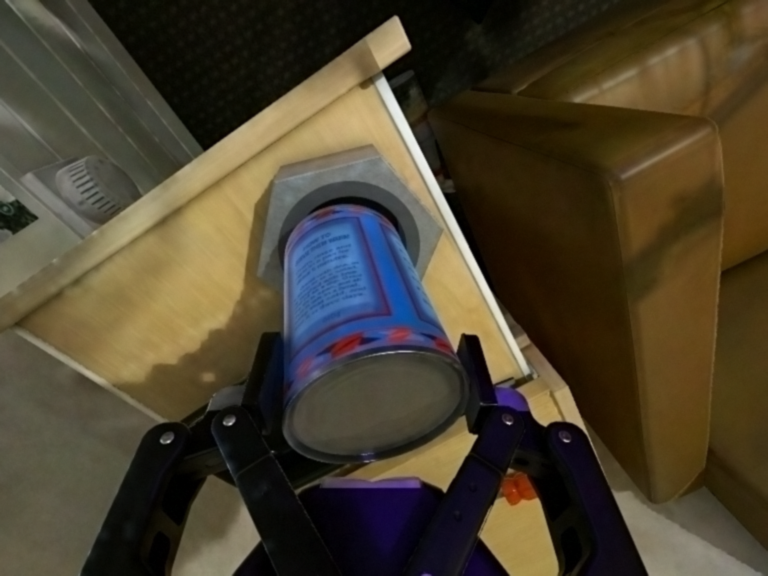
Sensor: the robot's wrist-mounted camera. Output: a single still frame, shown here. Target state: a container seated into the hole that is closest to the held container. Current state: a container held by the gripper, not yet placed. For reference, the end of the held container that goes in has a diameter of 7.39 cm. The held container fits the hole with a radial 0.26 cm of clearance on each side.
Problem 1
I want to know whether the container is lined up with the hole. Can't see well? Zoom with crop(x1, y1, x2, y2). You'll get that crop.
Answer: crop(180, 140, 590, 550)
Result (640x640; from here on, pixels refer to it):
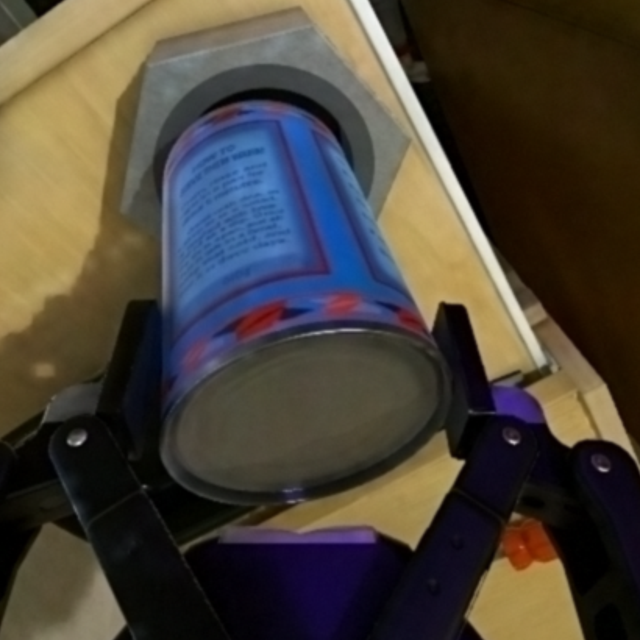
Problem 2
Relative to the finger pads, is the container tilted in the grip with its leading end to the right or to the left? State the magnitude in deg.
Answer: 11° left
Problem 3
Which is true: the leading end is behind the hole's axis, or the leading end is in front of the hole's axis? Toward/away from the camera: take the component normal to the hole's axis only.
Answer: in front
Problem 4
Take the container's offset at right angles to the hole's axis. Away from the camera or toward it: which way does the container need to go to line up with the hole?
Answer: away
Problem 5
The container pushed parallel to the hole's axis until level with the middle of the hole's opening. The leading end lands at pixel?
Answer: x=254, y=162
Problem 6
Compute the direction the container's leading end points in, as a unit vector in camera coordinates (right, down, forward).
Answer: [-0.21, -0.62, 0.76]
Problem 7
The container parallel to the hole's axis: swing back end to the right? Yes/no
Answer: no
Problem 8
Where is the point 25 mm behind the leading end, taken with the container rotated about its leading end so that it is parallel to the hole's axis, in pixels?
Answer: x=260, y=213
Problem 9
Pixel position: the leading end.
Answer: x=257, y=183
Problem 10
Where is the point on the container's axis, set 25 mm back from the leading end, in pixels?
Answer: x=265, y=220
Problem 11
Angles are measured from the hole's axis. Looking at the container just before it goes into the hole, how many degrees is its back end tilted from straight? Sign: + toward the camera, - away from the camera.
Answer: -8°
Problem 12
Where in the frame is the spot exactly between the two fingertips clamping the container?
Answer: x=297, y=293
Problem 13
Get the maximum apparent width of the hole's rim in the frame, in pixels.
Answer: 177
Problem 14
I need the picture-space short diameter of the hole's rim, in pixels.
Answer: 161
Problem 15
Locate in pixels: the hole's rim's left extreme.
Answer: x=178, y=188
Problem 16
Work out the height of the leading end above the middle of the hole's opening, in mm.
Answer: 21.5
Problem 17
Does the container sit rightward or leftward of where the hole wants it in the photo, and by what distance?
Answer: Leftward, 4.8 mm
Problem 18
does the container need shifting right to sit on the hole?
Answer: yes
